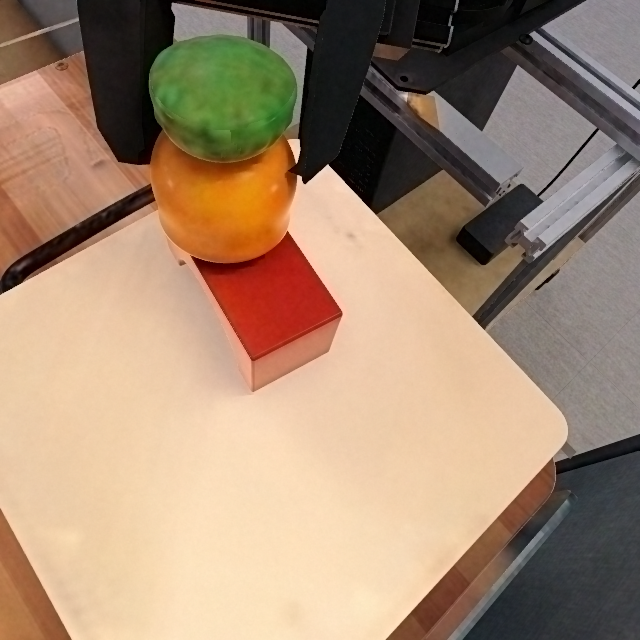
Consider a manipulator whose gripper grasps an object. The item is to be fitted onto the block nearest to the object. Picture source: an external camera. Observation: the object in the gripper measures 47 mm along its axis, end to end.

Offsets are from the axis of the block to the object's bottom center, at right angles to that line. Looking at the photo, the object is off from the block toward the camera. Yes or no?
No
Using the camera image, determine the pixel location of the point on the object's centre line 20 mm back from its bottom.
[224, 158]
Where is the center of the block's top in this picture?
[245, 250]
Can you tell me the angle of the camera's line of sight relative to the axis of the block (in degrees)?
33
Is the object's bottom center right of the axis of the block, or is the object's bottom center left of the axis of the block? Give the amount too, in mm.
5.0 mm left
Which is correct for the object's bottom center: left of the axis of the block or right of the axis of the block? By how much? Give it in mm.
5.0 mm left
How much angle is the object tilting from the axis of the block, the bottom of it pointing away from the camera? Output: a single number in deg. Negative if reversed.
-5
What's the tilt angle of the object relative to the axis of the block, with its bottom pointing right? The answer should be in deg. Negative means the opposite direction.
-2
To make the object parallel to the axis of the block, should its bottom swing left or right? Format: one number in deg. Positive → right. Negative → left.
2
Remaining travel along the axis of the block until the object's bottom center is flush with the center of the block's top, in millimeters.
3.5 mm
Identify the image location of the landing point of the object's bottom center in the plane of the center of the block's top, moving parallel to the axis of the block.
[226, 219]
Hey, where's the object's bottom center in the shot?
[225, 212]
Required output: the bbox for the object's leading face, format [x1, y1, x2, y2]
[158, 165, 290, 264]
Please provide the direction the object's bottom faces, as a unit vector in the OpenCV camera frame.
[-0.14, 0.50, 0.86]
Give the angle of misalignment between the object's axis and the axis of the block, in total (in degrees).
5
